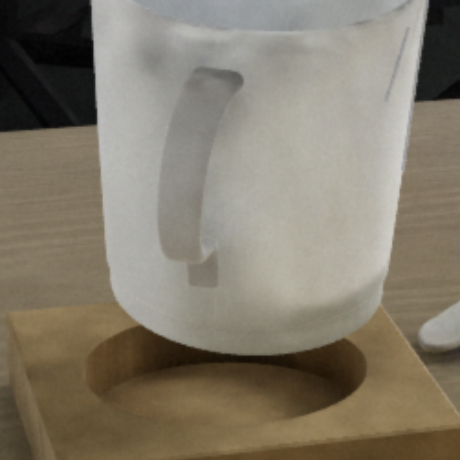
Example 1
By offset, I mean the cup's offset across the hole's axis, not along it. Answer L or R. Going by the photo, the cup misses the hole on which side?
R
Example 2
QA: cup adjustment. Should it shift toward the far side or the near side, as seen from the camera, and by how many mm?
Near side, 6 mm
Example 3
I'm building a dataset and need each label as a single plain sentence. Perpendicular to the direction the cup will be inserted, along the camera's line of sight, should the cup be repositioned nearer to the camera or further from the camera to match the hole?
It should be repositioned nearer to the camera.
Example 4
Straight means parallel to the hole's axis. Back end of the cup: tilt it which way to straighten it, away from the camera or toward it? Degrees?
Away from the camera, 10°
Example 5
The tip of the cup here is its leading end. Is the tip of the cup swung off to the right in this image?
No.
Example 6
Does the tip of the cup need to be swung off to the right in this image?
Yes.
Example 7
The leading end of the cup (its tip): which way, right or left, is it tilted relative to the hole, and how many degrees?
Left, 3°
